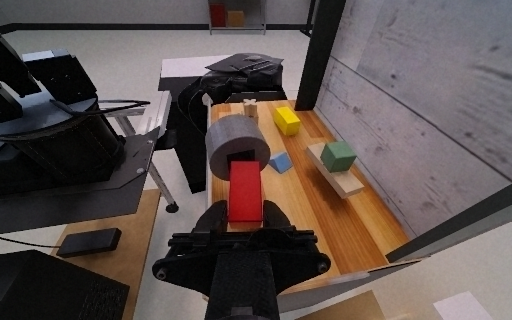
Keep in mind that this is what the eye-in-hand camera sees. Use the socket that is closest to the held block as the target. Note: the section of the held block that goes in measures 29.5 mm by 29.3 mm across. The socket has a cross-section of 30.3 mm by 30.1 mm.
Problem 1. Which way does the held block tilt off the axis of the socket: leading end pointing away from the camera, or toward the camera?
toward
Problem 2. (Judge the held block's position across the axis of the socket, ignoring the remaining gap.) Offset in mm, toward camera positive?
-3.8 mm
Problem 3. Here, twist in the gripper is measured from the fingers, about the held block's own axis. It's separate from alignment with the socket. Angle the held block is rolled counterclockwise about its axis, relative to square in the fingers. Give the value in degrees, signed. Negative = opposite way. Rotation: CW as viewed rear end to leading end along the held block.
0
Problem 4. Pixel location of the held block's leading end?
(245, 167)
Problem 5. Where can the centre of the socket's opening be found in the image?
(241, 161)
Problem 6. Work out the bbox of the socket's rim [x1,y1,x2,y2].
[226, 148, 254, 173]
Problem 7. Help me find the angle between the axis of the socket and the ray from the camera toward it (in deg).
48 degrees
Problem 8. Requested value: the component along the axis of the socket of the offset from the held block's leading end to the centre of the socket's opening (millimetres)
6.9 mm
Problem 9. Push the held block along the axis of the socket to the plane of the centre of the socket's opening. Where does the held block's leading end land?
(244, 163)
